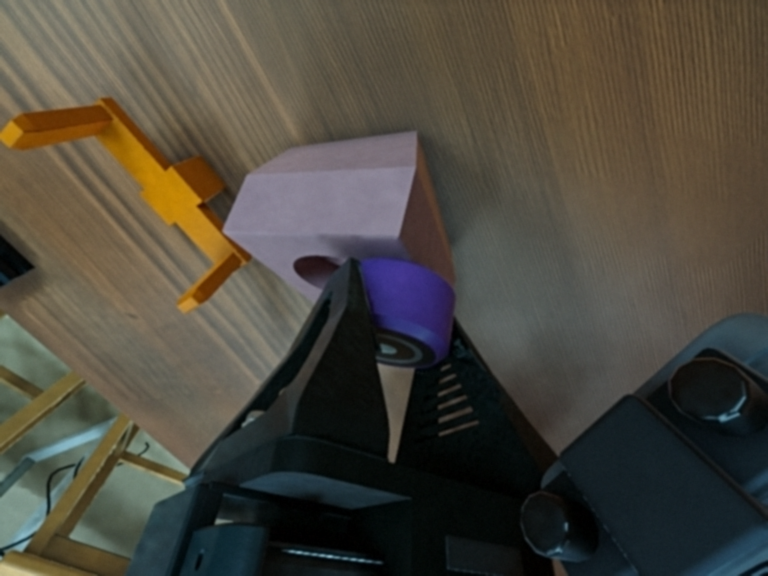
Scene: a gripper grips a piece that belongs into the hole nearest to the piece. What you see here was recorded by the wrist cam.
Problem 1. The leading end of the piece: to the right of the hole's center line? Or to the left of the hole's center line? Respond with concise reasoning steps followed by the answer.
Leading end at (398, 285), hole at (345, 281)
Gap along the axis ≈ 3.2 mm
Pushed straight in, it lands at (400, 278)
Its miss has a component of 53.0 px to the right
Scale that way ≈ 2.34 px/mm
Offset = 53.0 / 2.34 = 22.6 mm
Answer: right
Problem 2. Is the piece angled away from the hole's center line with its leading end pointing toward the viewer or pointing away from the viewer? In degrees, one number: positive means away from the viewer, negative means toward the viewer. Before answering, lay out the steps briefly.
Leading end at (398, 285)
20 mm back along its center line: (388, 331)
If it were straight, that would be at (387, 333)
The difference has a component of 1.7 px toward the viewer
At about 0.68 px/mm, that's 1.7 / 0.68 = 2.5 mm
Its rear end leans asin(2.5 / 20) = 7° that way, so its leading end points away from the viewer
Answer: 7
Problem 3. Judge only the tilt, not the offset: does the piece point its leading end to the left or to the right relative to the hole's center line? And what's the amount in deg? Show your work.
Leading end at (398, 285)
20 mm back along its center line: (388, 331)
If it were straight, that would be at (387, 333)
The difference has a component of 0.4 px to the left
At about 2.63 px/mm, that's 0.4 / 2.63 = 0.2 mm
Its rear end leans asin(0.2 / 20) = 1° that way, so its leading end points to the right
Answer: 1° right
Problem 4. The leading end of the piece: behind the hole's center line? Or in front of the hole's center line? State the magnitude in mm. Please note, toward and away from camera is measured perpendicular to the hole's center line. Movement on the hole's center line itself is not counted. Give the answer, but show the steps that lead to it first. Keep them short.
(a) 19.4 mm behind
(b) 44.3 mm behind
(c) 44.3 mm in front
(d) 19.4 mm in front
Leading end at (398, 285), hole at (345, 281)
Gap along the axis ≈ 3.2 mm
Pushed straight in, it lands at (400, 278)
Its miss has a component of 16.5 px toward the viewer
Scale that way ≈ 0.85 px/mm
Offset = 16.5 / 0.85 = 19.4 mm
Answer: d
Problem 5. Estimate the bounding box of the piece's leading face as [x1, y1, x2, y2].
[347, 254, 452, 311]
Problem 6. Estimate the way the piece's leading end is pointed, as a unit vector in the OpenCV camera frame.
[0.21, -0.86, 0.47]
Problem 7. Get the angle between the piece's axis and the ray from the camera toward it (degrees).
61
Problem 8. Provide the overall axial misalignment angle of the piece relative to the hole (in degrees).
7
